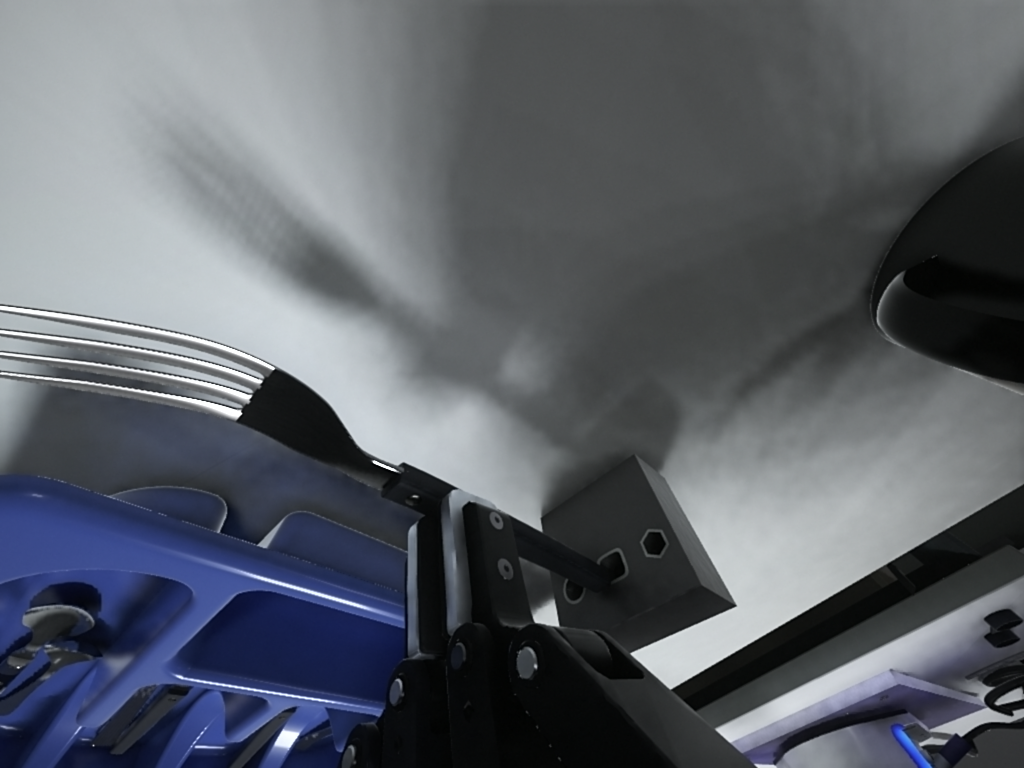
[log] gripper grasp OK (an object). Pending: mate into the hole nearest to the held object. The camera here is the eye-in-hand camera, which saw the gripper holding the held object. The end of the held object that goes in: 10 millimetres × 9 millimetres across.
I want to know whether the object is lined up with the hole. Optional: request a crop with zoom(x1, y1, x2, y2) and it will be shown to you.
zoom(550, 530, 650, 630)
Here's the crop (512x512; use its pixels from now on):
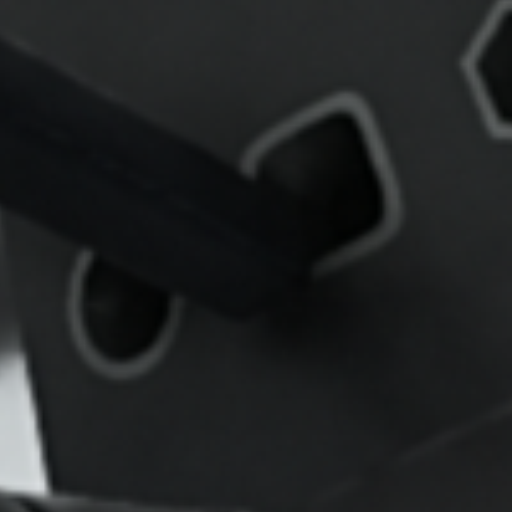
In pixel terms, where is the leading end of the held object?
[263, 259]
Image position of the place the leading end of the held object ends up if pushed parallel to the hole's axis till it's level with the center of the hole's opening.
[271, 263]
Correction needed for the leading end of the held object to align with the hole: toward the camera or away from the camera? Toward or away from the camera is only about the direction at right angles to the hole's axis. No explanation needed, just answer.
toward
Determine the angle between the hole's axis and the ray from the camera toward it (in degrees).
37 degrees
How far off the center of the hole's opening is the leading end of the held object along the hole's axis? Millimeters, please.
1.1 mm
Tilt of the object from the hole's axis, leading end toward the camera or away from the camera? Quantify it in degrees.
away, 1 degree
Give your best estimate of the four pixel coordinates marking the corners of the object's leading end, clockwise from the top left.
[206, 233], [292, 187], [323, 287], [233, 333]
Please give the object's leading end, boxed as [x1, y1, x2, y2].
[206, 187, 323, 333]
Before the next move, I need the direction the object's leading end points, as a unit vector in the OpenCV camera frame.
[0.71, 0.54, 0.46]
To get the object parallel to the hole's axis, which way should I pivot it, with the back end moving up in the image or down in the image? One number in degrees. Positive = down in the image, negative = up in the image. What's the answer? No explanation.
0
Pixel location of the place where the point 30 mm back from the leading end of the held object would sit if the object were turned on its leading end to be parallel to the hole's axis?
[38, 151]
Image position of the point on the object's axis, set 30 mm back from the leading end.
[43, 155]
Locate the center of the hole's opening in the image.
[318, 187]
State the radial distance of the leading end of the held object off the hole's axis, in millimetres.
7.7 mm
